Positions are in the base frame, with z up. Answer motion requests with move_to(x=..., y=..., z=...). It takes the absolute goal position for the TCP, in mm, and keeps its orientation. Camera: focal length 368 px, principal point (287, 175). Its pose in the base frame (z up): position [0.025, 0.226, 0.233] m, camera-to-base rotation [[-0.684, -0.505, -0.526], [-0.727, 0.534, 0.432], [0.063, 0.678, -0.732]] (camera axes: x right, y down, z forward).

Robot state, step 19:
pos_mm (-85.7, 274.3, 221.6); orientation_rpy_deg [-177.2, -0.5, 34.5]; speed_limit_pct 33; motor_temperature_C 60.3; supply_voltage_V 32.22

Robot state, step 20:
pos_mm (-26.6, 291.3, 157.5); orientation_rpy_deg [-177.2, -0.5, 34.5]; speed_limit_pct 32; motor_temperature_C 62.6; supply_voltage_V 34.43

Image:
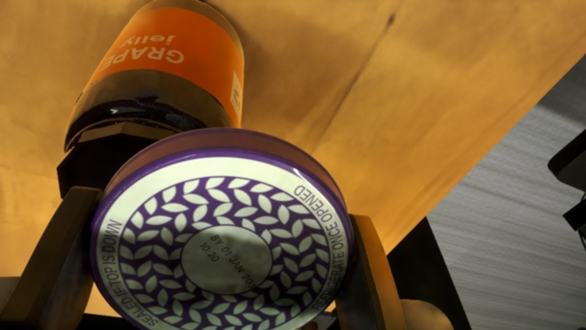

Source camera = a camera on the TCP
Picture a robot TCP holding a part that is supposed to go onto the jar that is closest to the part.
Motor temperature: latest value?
62.6 C
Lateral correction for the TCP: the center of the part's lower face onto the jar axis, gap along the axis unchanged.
move_to(x=-16.3, y=334.2, z=157.5)
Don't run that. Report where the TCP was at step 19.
(-85.7, 274.3, 221.6)
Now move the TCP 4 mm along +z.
move_to(x=-26.6, y=291.3, z=161.5)
